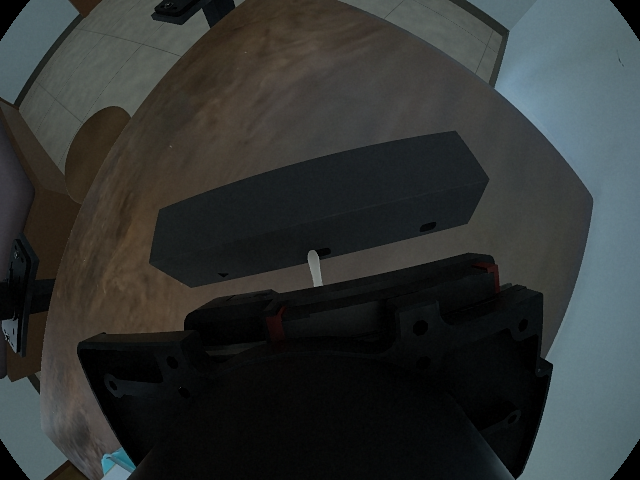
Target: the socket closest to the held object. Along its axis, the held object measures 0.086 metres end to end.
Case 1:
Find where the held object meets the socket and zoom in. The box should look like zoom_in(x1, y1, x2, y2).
zoom_in(260, 220, 360, 320)
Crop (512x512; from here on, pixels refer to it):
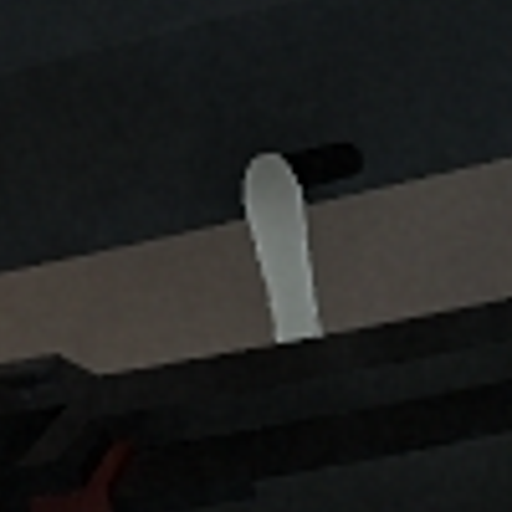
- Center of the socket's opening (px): (317, 166)
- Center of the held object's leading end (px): (265, 158)
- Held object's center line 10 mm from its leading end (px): (281, 241)
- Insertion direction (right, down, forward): [-0.15, -0.86, 0.49]
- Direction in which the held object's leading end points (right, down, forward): [-0.18, -0.89, 0.41]
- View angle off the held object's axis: 68 degrees
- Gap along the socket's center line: 0.0033 m
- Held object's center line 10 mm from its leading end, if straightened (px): (278, 239)
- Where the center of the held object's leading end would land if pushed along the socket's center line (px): (261, 133)
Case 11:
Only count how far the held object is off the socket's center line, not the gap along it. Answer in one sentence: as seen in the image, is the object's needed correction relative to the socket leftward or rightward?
Its needed correction is rightward.
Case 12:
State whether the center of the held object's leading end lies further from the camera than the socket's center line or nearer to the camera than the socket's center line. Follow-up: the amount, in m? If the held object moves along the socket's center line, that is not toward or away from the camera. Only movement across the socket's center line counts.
0.0107 m nearer
